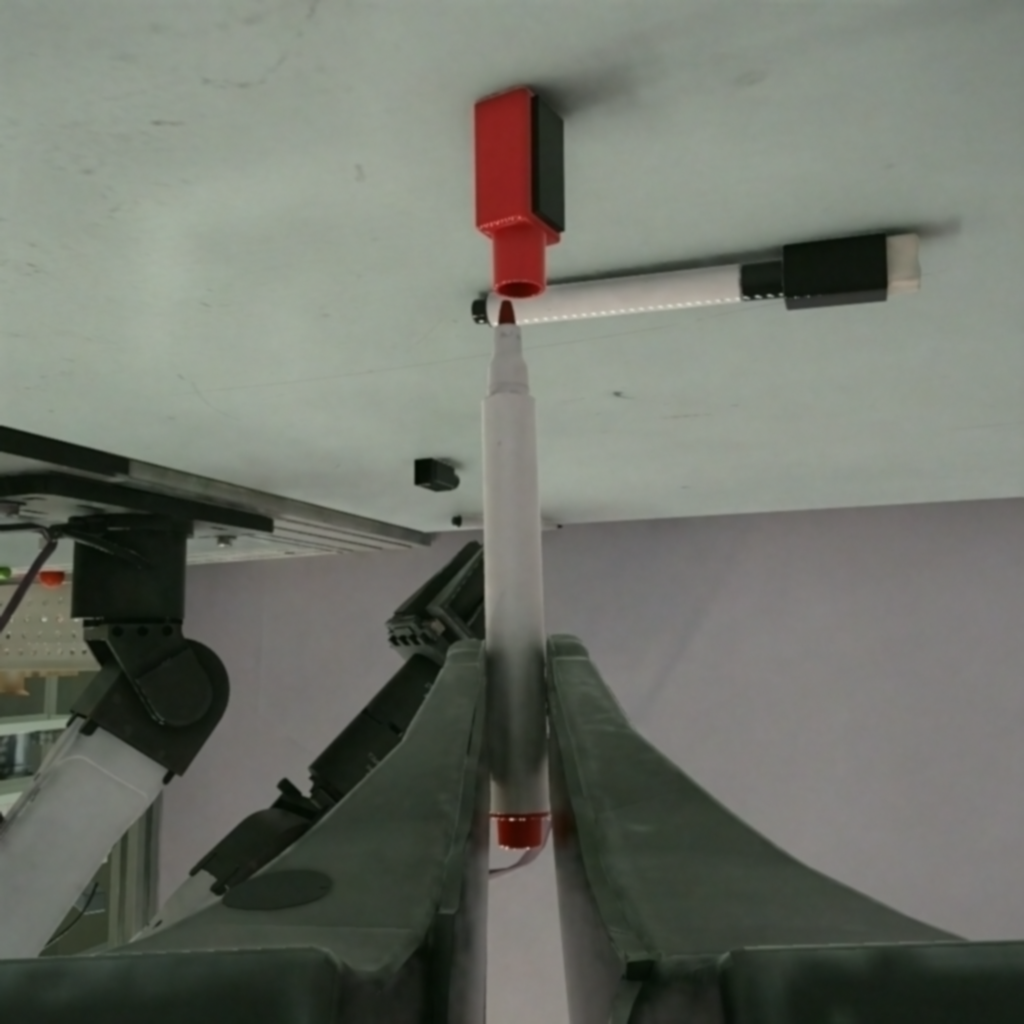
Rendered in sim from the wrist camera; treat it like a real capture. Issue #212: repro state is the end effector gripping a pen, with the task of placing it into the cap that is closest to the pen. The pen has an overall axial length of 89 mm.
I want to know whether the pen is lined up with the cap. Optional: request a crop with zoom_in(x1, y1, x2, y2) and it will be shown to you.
zoom_in(390, 230, 610, 450)
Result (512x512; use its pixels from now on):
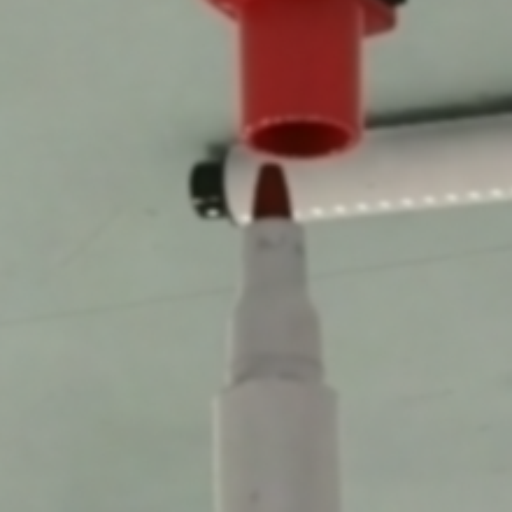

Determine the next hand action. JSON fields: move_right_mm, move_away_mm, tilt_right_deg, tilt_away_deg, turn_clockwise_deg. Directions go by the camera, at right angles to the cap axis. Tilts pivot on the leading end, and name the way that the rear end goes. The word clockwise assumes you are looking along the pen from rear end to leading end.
{"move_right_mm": 2.3, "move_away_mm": 1.8, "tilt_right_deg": -1, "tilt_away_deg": 5, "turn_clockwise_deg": 0}
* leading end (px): [270, 165]
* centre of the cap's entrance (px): [301, 139]
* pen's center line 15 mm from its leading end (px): [275, 356]
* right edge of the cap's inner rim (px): [351, 138]
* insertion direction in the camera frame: [-0.01, -0.99, 0.14]
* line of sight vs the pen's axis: 65°
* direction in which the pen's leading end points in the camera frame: [-0.03, -0.97, 0.22]
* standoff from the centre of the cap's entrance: 2.7 mm
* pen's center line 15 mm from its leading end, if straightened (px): [273, 362]
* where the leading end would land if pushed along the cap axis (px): [270, 130]
